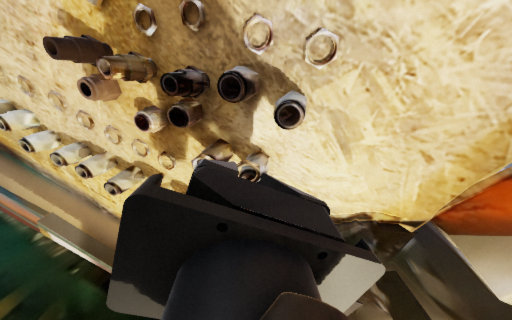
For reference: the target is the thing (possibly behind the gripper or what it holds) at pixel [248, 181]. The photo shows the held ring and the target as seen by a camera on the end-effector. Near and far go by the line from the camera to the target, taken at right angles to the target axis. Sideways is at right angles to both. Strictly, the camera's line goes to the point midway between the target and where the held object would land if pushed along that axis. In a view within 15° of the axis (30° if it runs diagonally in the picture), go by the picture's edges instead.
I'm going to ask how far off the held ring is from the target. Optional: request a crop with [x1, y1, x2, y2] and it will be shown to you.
[190, 110, 290, 210]
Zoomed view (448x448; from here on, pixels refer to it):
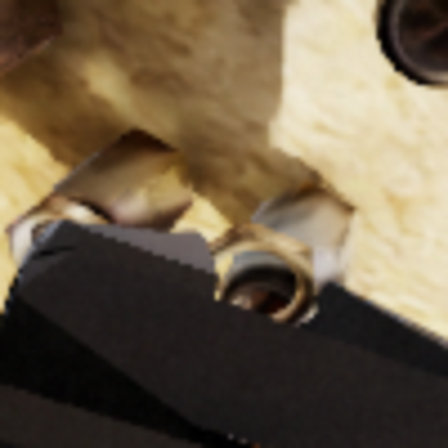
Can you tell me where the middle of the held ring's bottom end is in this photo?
[253, 281]
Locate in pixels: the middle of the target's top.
[262, 320]
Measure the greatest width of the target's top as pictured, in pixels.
97 px
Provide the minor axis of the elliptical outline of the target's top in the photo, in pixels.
77 px
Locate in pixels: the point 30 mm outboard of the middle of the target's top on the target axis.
[215, 407]
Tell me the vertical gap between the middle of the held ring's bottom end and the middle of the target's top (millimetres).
3.8 mm
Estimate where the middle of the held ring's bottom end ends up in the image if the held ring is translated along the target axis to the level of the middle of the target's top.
[258, 272]
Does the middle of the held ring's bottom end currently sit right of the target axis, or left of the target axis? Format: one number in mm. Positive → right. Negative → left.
-5.9
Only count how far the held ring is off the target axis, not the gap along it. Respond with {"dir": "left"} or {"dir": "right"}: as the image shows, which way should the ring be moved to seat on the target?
{"dir": "right"}
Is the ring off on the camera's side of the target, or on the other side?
the camera's side
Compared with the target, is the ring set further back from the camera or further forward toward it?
Further forward
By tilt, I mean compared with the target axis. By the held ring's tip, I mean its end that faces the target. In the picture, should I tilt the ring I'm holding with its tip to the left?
No
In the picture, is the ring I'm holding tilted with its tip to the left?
Yes
